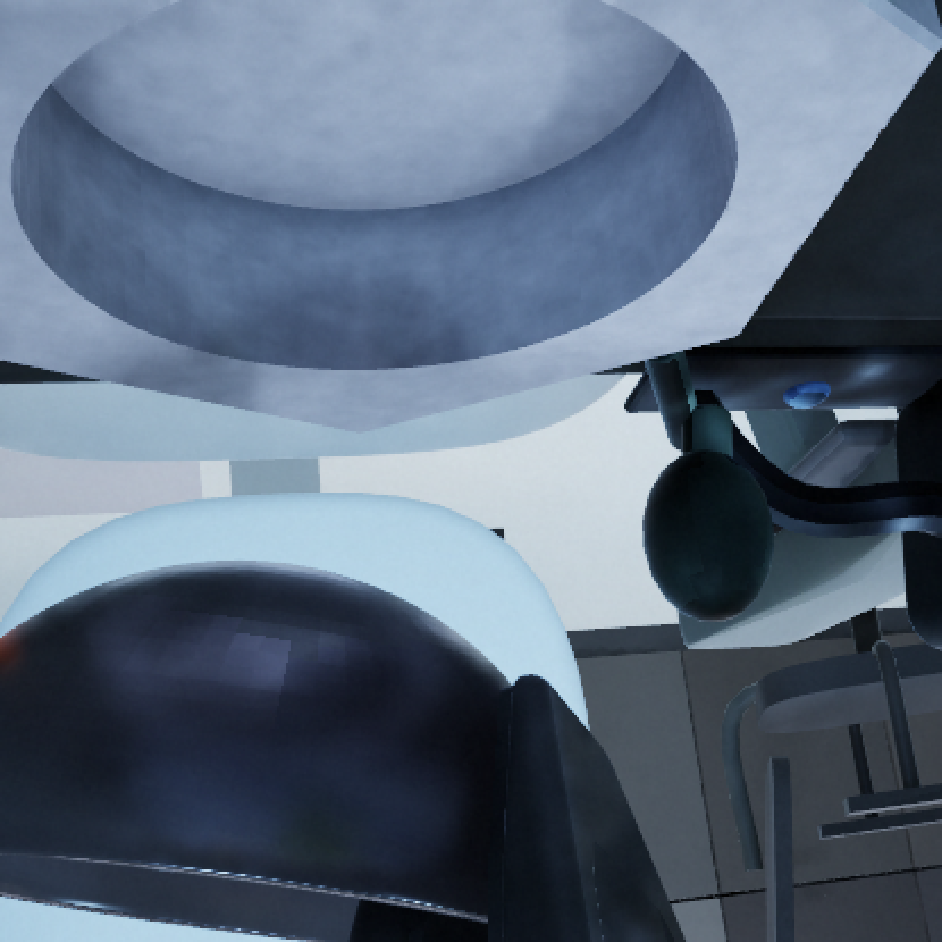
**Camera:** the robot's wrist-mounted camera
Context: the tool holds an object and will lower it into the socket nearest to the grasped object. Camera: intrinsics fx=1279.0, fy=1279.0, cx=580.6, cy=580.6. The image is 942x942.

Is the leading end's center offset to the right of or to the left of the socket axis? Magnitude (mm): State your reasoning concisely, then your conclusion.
Leading end at [304, 580], socket at [391, 217]
Gap along the axis ≈ 18.9 mm
Pushed straight in, it lands at [287, 368]
Its miss has a component of 116.1 px left
Scale that way ≈ 13.14 px/mm
Offset = 116.1 / 13.14 = 8.8 mm
So: left, 8.8 mm

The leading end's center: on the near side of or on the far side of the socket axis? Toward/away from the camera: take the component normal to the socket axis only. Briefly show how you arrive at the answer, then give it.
Leading end at [304, 580], socket at [391, 217]
Gap along the axis ≈ 18.9 mm
Pushed straight in, it lands at [287, 368]
Its miss has a component of 144.7 px to the far side
Scale that way ≈ 6.47 px/mm
Offset = 144.7 / 6.47 = 22.4 mm
So: far side

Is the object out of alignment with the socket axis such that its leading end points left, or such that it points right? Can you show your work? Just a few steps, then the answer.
Leading end at [304, 580]
20 mm back along its center line: [255, 827]
If it were straight, that would be at [323, 828]
The difference has a component of 67.3 px left
At about 13.5 px/mm, that's 67.3 / 13.5 = 5.0 mm
Its back end leans asin(5.0 / 20) = 14° that way, so its leading end points right
So: right

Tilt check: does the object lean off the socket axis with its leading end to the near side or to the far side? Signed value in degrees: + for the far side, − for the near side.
2

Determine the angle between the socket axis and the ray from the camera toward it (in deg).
58 deg

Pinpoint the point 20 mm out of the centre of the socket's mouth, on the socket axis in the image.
[420, 485]

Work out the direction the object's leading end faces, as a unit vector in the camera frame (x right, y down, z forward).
[0.11, -0.93, 0.35]
